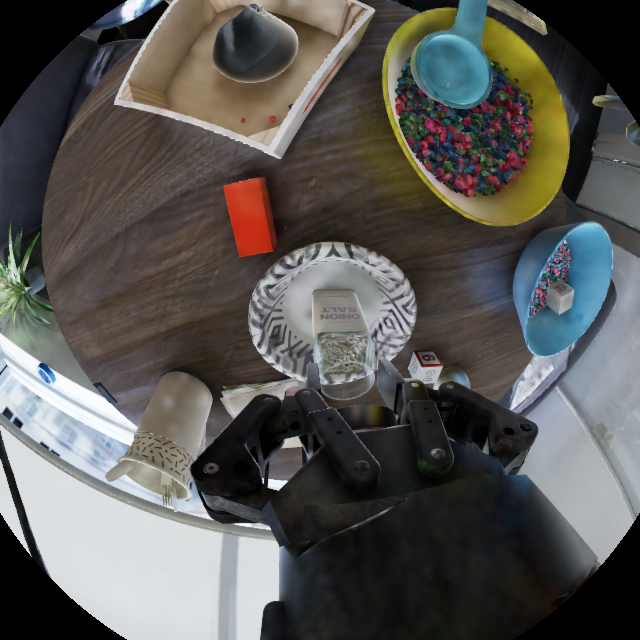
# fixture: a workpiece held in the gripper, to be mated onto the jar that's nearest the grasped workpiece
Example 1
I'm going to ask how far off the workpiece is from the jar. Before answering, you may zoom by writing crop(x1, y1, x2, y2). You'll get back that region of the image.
crop(270, 320, 420, 470)
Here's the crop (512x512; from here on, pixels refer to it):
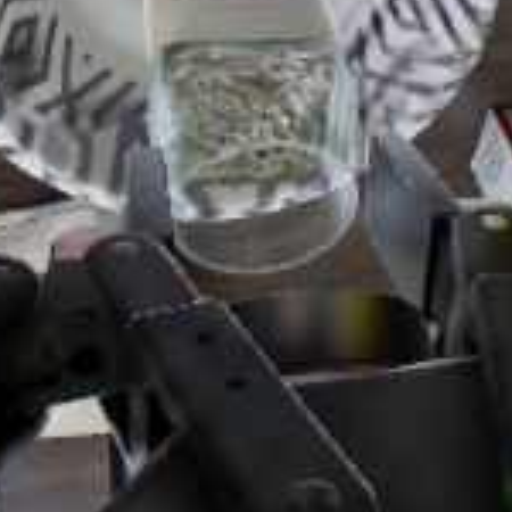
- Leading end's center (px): x=296, y=352
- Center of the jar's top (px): x=262, y=212
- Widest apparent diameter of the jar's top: 197 px
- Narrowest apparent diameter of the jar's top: 132 px
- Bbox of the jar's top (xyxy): [165, 140, 358, 273]
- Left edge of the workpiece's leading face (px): x=164, y=368
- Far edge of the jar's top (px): x=273, y=272
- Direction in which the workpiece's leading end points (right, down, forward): [-0.04, -0.67, 0.74]
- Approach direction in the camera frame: [-0.05, -0.54, 0.84]
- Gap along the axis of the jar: 36.8 mm
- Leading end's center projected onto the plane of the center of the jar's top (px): x=268, y=196

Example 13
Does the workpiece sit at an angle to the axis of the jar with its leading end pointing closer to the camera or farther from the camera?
Closer

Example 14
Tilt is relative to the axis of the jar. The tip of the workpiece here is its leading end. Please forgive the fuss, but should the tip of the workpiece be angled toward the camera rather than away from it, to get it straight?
No

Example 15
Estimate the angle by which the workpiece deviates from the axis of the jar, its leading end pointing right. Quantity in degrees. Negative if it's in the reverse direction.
2

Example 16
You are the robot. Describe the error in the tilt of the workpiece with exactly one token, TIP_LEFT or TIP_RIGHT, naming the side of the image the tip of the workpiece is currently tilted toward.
TIP_RIGHT

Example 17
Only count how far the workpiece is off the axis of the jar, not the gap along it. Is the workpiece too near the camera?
Yes
